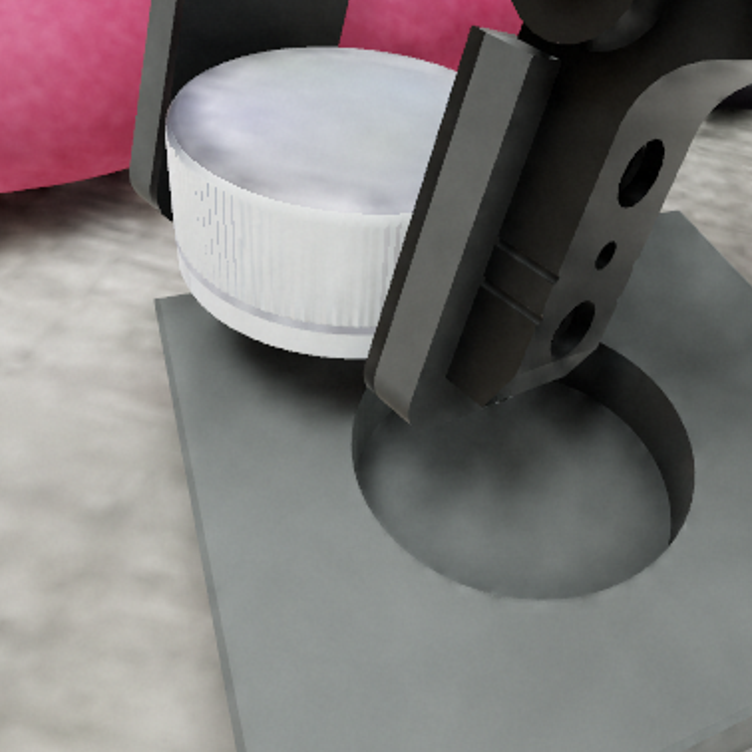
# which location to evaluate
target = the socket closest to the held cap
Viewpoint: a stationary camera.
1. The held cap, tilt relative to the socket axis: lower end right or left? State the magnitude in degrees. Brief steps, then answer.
Lower end at x=355, y=248
10 mm back along its center line: x=358, y=177
If it were straight, that would be at x=355, y=179
The difference has a component of 2.4 px right
At about 8.88 px/mm, that's 2.4 / 8.88 = 0.3 mm
Its back end leans asin(0.3 / 10) = 2° that way, so its lower end points left
Answer: Left, 2°
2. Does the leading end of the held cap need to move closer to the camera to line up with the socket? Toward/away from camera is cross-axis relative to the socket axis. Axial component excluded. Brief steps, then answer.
Lower end at x=355, y=248, socket at x=526, y=437
Gap along the axis ≈ 12.0 mm
Pushed straight in, it lands at x=355, y=319
Its miss has a component of 101.9 px farther from the camera
Scale that way ≈ 5.84 px/mm
Offset = 101.9 / 5.84 = 17.4 mm
Answer: Yes
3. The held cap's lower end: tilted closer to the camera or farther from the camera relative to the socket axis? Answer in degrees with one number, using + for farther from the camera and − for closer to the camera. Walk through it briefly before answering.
Lower end at x=355, y=248
10 mm back along its center line: x=358, y=177
If it were straight, that would be at x=355, y=179
The difference has a component of 2.8 px farther from the camera
At about 4.94 px/mm, that's 2.8 / 4.94 = 0.6 mm
Its back end leans asin(0.6 / 10) = 3° that way, so its lower end points closer to the camera
Answer: -3
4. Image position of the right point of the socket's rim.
x=692, y=450
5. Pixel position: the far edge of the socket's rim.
x=524, y=320
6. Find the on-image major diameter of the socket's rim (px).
348 px
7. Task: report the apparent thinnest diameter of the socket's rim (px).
274 px
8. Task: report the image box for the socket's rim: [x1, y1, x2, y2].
[351, 319, 694, 598]
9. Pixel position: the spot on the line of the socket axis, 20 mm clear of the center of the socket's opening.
x=554, y=315
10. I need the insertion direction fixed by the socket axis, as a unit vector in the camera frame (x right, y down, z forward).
[-0.14, 0.73, 0.66]
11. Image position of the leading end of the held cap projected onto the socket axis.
x=542, y=368
